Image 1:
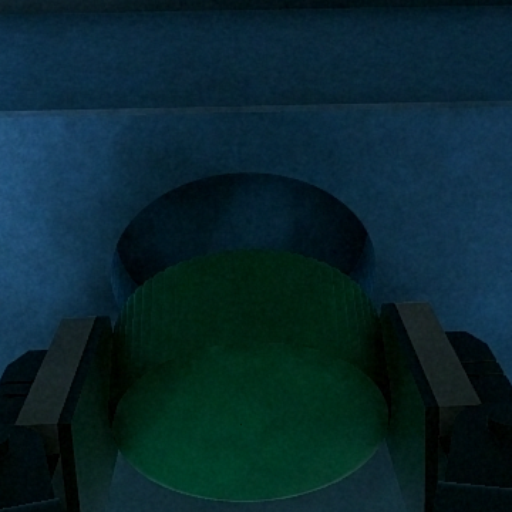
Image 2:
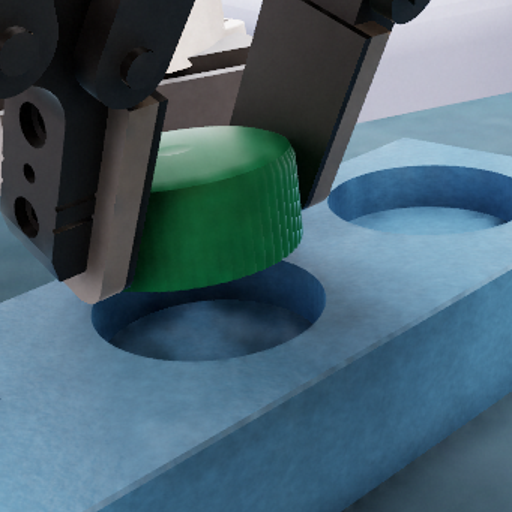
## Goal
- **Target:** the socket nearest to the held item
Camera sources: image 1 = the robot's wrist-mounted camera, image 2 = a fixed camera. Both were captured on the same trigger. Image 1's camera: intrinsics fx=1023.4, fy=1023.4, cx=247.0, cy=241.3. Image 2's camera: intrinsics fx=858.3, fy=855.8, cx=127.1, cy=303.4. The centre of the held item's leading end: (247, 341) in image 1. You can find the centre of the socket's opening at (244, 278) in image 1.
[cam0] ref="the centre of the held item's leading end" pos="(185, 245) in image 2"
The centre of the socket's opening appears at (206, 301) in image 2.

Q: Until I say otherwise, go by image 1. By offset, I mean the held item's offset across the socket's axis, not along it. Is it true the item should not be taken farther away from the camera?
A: Yes
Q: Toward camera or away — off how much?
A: 4.3 mm away from the camera.
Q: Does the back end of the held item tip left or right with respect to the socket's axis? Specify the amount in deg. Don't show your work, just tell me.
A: 0°
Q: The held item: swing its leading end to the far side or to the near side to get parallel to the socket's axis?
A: far side
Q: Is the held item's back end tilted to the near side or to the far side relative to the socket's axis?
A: far side
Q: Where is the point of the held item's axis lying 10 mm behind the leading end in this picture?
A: (249, 393)
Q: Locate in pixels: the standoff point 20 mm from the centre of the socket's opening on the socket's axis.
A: (249, 371)
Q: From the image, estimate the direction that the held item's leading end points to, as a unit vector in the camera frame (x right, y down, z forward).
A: [-0.04, -0.71, 0.70]
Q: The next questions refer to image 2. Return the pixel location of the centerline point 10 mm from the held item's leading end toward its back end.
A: (178, 193)
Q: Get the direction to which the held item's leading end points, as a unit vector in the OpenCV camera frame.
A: [0.16, 0.91, 0.39]
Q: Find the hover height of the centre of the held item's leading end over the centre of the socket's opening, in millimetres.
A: 10.0 mm
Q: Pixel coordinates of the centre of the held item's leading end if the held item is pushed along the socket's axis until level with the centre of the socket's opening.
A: (190, 294)
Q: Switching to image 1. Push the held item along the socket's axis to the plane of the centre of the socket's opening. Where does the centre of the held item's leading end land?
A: (244, 297)
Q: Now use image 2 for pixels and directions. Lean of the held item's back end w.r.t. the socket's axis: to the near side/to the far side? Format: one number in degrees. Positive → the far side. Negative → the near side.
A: 4
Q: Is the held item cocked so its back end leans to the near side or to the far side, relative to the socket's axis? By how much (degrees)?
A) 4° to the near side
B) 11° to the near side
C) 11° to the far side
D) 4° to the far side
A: D
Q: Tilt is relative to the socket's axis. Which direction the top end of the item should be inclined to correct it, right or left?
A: It should be inclined to the right.
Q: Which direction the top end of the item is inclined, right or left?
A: It is inclined to the left.
